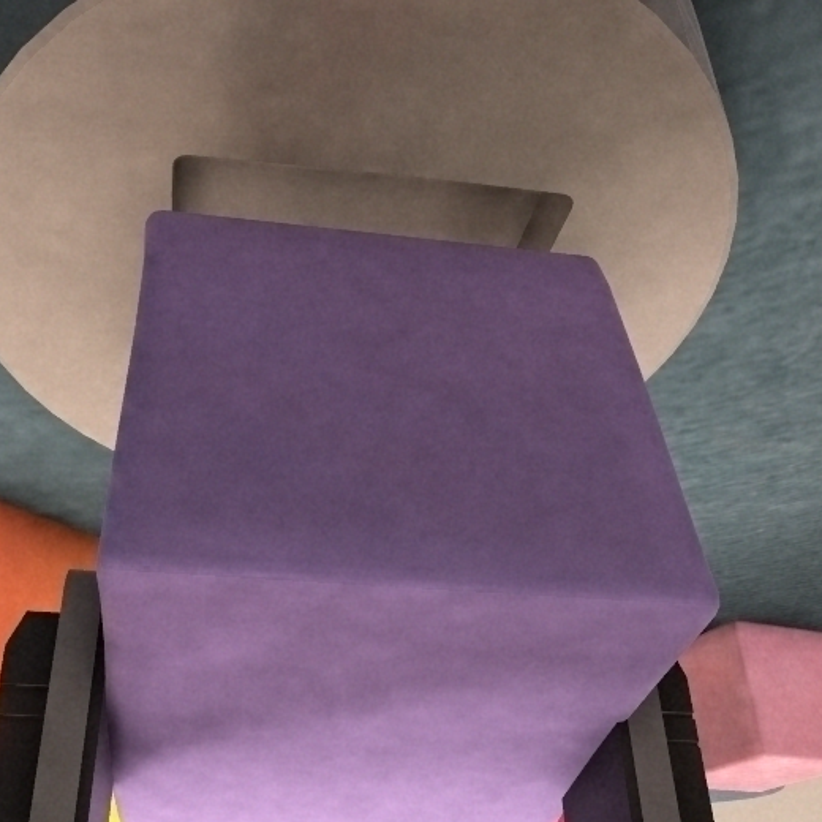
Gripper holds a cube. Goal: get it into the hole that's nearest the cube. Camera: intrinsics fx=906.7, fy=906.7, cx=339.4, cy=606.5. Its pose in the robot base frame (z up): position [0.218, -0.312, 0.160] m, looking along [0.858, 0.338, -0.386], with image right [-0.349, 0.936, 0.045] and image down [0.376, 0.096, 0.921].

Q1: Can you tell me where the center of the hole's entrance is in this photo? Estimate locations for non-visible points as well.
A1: (345, 315)

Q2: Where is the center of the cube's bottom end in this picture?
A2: (348, 406)

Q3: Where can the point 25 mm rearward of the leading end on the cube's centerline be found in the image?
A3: (354, 506)

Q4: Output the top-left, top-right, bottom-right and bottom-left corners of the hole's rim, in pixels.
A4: (169, 150), (579, 194), (462, 425), (170, 407)

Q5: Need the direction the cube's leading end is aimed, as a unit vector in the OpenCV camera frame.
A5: [-0.03, -0.80, 0.60]

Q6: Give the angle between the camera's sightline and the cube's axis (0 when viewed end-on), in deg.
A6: 40.4

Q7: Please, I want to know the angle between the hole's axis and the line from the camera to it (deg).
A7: 49.6

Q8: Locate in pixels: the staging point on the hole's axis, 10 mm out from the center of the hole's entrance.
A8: (348, 354)

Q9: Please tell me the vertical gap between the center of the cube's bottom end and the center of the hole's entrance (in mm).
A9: 32

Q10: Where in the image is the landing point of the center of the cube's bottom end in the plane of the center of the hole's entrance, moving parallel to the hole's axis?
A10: (340, 270)

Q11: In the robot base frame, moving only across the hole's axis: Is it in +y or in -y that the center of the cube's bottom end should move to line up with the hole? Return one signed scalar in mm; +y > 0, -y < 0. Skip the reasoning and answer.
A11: +6

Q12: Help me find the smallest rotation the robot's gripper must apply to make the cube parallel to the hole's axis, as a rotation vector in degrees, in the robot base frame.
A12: [-5, 13, 0]

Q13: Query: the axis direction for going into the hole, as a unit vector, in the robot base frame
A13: [0.00, 0.00, -1.00]

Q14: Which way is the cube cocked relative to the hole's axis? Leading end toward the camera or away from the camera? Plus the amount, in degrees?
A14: 14.4° away

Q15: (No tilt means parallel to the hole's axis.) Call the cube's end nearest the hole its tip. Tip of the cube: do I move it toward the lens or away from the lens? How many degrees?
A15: Toward the lens, 14.4°

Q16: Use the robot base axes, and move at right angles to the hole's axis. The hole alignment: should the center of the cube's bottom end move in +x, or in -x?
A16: +x

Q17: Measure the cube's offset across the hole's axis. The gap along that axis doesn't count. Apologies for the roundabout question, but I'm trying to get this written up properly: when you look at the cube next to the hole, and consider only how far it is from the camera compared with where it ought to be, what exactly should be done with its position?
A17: Move it farther from the camera

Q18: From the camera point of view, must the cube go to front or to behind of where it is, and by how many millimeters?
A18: To behind, 13 mm

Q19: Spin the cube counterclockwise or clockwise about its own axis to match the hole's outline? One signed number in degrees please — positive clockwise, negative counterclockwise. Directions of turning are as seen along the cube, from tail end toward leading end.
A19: +1.3

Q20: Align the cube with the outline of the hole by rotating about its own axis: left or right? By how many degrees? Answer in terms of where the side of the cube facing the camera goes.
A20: 1.3° right
